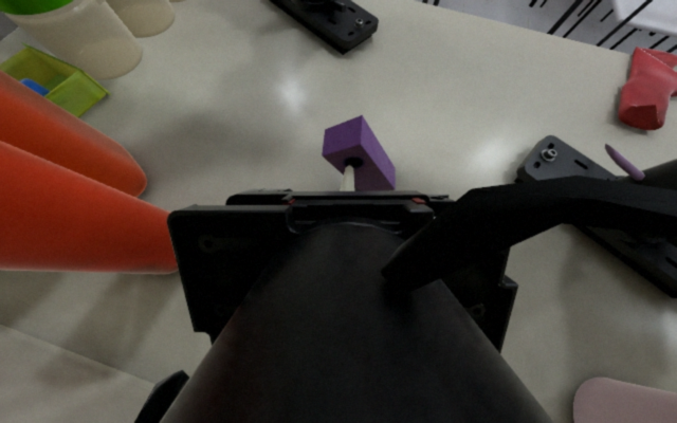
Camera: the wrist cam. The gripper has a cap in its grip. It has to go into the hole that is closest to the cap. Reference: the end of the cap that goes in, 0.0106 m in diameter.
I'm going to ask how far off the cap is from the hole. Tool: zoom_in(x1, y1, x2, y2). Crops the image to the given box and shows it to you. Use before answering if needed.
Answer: zoom_in(310, 140, 420, 250)
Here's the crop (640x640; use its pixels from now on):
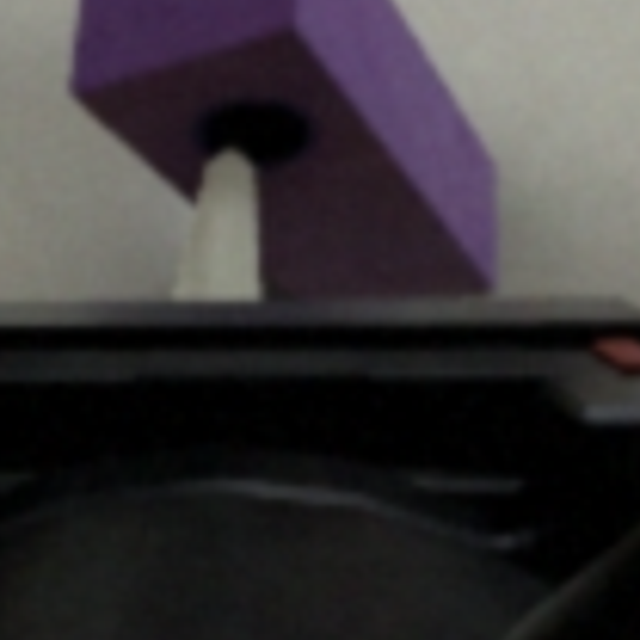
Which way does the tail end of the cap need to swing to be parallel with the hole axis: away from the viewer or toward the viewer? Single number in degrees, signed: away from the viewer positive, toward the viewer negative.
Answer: -8
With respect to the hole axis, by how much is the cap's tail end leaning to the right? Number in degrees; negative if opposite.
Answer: -1
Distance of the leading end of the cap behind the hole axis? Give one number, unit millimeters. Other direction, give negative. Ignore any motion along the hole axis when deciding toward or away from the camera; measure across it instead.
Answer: -0.2
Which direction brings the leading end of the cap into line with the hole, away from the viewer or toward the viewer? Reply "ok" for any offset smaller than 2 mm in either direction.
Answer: ok
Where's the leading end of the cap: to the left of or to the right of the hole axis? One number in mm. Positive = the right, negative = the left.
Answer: -3.1
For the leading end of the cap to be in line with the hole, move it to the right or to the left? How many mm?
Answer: 3.1 mm right
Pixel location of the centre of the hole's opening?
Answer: (254, 134)
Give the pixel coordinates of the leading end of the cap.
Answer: (231, 155)
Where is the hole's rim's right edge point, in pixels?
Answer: (309, 137)
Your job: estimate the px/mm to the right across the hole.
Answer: 7.2
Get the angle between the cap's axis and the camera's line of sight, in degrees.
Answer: 66
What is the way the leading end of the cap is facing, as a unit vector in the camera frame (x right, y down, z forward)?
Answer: [0.10, -0.98, 0.19]
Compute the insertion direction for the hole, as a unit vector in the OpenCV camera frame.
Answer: [0.08, -0.94, 0.32]
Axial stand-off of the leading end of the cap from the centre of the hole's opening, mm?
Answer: 3.6 mm
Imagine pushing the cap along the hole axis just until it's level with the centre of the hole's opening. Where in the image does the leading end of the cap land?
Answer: (232, 132)
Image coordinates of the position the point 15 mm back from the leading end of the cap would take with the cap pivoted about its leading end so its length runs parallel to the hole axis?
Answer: (224, 252)
